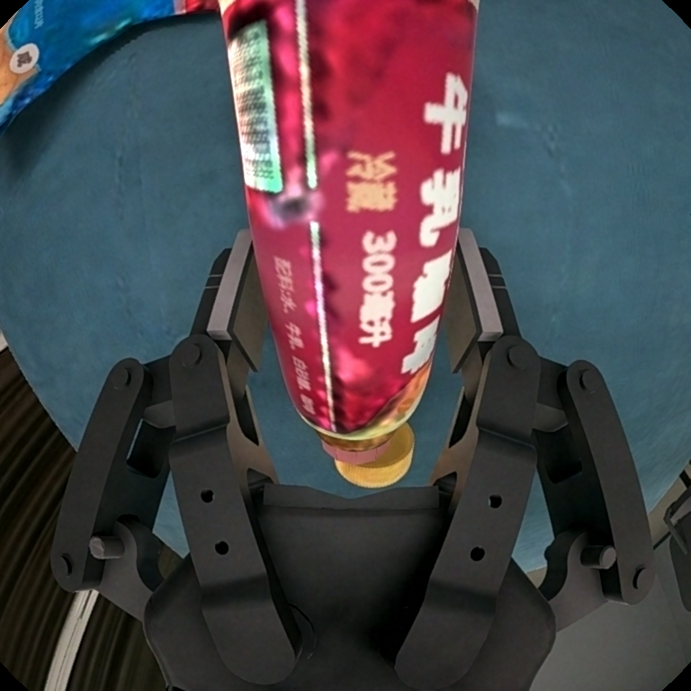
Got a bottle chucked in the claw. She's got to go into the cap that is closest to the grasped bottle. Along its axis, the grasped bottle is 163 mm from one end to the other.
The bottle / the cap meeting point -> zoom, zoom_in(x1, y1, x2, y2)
zoom_in(100, 100, 530, 530)
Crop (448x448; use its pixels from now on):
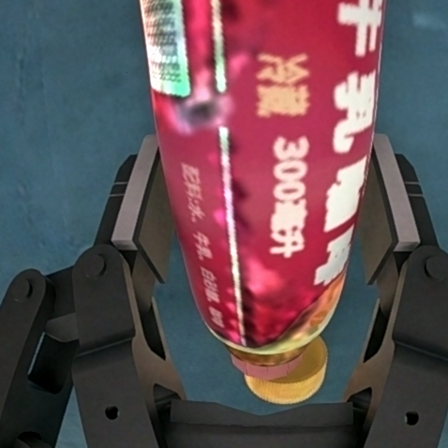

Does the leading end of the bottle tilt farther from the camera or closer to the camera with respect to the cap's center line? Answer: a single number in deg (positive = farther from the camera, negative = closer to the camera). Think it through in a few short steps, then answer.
If it were straight, the bottle would be seen about 44° from end-on
It's seen about 33° from end-on
Its back end leans 44 - 33 = 11° closer to the camera, so its leading end points farther from the camera
=> 11

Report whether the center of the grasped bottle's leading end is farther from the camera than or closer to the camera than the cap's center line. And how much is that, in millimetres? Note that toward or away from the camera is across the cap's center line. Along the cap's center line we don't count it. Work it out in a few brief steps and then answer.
Leading end at (266, 347), cap at (285, 350)
Gap along the axis ≈ 4.0 mm
Pushed straight in, it lands at (266, 353)
Its miss has a component of 3.4 px closer to the camera
Scale that way ≈ 1.62 px/mm
Offset = 3.4 / 1.62 = 2.1 mm
=> closer, 2.1 mm

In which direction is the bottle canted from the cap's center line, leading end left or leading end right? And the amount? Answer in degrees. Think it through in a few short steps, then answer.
Leading end at (266, 347)
50 mm back along its center line: (266, 263)
If it were straight, that would be at (264, 247)
The difference has a component of 2.1 px right
At about 2.96 px/mm, that's 2.1 / 2.96 = 0.7 mm
Its back end leans asin(0.7 / 50) = 1° that way, so its leading end points left
=> left, 1 degree

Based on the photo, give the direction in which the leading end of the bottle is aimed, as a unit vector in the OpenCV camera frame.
[0.03, 0.75, 0.66]

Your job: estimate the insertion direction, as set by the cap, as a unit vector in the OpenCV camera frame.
[0.03, 0.86, 0.51]

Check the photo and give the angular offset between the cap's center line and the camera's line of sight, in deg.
43 degrees
